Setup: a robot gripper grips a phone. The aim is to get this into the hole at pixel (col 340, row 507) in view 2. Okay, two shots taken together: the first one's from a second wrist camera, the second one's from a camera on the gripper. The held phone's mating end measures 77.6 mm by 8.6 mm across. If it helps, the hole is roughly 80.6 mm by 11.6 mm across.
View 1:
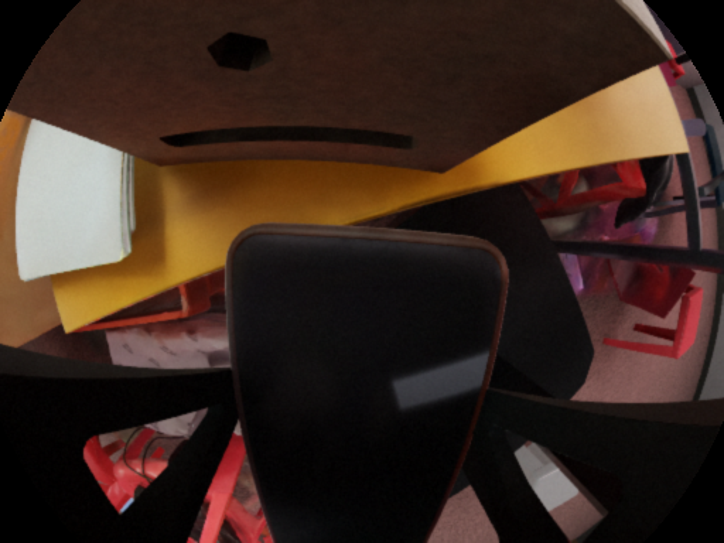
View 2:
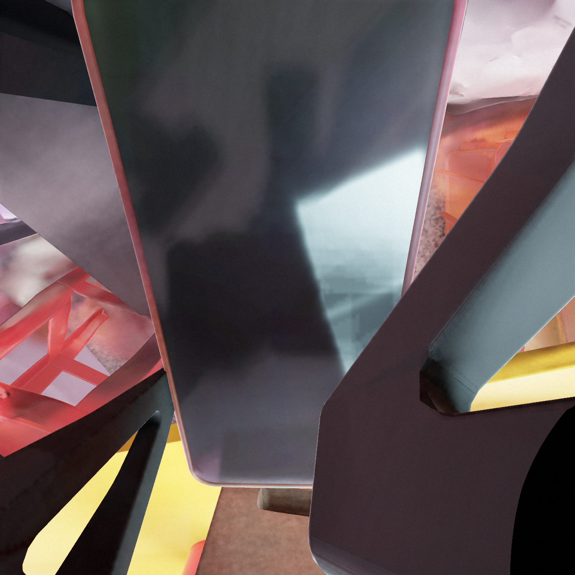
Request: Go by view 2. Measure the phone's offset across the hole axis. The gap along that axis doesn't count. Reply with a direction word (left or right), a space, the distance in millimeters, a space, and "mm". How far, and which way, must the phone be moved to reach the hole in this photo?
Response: right 27.0 mm
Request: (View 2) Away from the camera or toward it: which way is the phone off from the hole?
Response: toward
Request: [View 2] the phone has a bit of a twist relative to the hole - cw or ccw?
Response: ccw
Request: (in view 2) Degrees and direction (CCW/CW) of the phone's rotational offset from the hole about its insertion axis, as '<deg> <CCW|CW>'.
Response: 6 CCW
